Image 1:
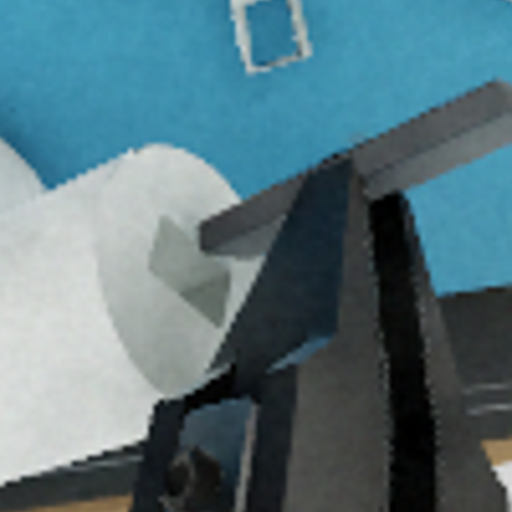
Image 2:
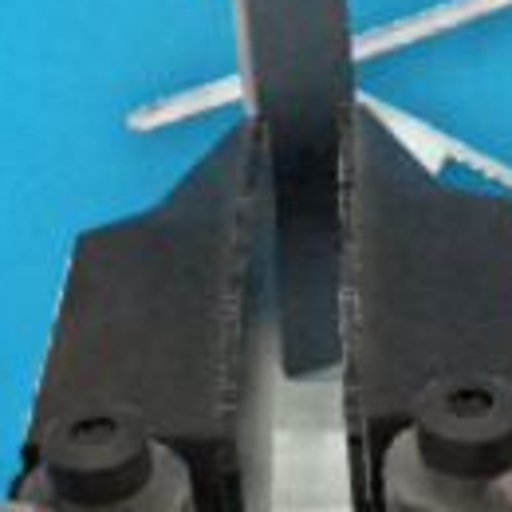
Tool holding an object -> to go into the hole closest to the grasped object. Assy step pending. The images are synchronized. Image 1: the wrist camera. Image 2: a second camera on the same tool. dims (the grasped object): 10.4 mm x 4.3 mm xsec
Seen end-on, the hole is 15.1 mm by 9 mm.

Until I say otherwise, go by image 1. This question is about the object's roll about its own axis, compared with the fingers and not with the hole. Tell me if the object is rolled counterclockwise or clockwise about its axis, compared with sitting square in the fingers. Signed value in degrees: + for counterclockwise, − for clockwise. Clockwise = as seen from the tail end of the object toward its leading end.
23

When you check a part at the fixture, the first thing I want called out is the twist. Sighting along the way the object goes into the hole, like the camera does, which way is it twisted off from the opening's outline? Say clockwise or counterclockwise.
counterclockwise

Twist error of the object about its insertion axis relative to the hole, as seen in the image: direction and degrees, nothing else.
counterclockwise 26°

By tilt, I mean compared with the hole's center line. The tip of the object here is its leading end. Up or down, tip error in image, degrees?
Down 2°

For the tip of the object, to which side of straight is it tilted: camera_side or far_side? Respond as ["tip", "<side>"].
["tip", "far_side"]

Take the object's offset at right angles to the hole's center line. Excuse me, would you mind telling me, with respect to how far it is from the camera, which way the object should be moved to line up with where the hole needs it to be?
Nearer the camera

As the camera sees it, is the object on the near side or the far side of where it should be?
the far side
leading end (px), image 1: [221, 242]
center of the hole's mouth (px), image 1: [191, 270]
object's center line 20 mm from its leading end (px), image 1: [330, 192]
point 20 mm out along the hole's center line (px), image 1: [307, 223]
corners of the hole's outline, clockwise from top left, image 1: [161, 211], [232, 273], [221, 331], [146, 268]
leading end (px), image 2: [324, 358]
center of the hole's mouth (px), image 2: [300, 405]
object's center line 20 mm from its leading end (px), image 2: [306, 180]
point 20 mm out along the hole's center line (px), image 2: [293, 224]
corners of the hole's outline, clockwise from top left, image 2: [230, 380], [378, 382], [375, 432], [220, 429]
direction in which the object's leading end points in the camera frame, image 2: [0.11, 0.90, 0.43]
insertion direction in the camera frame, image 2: [0.05, 0.91, 0.42]
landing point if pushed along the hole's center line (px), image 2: [325, 379]
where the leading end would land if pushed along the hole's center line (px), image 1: [208, 248]
